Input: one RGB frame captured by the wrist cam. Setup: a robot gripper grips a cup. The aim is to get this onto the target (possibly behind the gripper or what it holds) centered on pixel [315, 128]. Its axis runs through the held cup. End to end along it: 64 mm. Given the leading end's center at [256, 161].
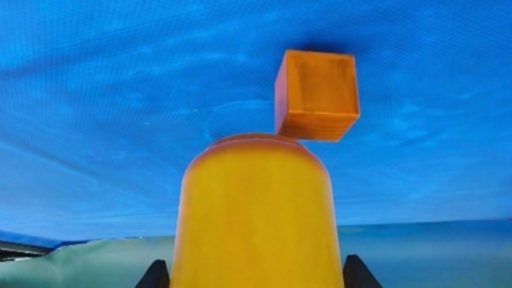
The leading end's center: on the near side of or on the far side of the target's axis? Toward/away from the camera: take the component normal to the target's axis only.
near side

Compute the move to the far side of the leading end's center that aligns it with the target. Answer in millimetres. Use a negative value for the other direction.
4.2

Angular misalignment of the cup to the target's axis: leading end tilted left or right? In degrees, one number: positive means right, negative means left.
-1

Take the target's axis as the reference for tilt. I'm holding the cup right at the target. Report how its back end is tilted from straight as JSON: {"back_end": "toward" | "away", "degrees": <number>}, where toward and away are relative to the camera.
{"back_end": "toward", "degrees": 9}

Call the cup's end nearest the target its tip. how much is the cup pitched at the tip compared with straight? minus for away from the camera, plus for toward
-9°

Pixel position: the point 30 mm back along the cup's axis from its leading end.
[256, 246]

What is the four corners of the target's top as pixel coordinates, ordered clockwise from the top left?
[287, 111], [361, 116], [338, 142], [274, 139]

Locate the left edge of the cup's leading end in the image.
[202, 163]

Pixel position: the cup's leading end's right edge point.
[311, 159]

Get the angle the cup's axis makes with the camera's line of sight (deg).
62 degrees

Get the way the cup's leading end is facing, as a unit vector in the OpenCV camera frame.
[0.00, -0.86, 0.51]

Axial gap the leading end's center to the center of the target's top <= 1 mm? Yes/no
no

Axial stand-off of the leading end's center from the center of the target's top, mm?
13.4 mm

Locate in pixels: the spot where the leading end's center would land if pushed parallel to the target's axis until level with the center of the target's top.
[256, 125]
